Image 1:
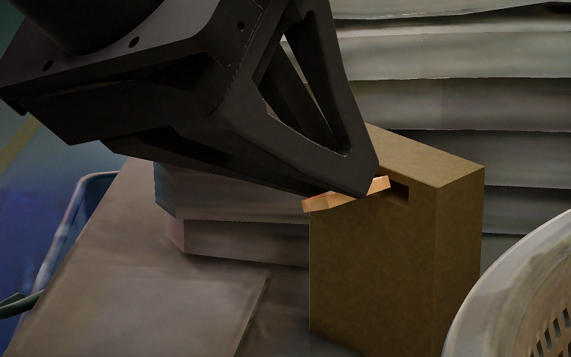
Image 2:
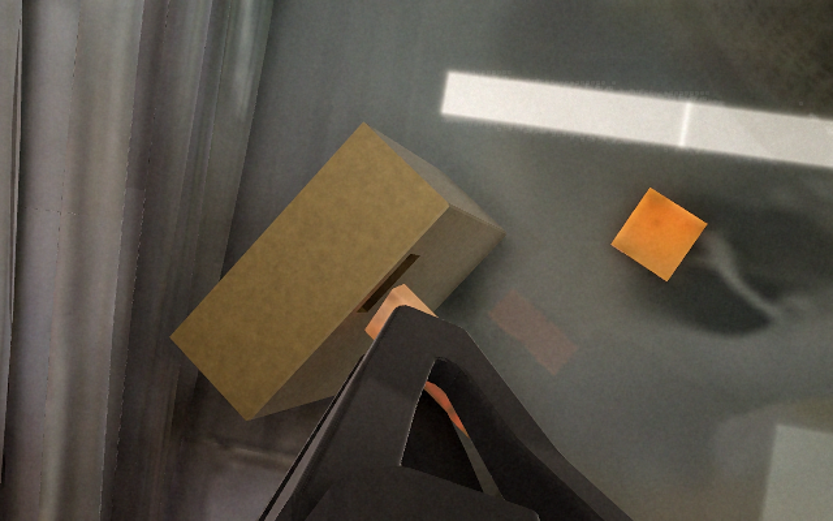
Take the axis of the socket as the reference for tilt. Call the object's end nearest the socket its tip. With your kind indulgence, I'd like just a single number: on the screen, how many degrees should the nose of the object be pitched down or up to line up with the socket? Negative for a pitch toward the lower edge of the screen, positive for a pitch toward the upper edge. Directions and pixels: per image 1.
+3°
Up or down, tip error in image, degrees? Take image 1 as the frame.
Down 3°
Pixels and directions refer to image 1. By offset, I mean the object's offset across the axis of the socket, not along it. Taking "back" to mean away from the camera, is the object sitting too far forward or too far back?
too far back
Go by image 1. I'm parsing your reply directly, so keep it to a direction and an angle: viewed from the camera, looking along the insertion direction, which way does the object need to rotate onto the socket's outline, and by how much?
clockwise 25°
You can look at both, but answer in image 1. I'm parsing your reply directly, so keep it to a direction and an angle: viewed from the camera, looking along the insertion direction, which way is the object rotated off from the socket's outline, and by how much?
counterclockwise 25°
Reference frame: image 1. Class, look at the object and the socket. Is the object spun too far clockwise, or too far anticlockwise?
anticlockwise
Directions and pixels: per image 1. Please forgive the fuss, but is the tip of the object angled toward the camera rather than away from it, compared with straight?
No
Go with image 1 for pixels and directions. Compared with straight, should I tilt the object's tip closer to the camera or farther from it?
Closer to the camera.
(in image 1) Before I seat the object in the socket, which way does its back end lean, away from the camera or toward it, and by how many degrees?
Toward the camera, by 3 degrees.
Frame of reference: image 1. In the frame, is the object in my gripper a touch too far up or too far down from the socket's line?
up
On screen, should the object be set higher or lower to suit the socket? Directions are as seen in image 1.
lower
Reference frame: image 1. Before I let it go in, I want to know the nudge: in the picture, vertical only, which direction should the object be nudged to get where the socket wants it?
Down
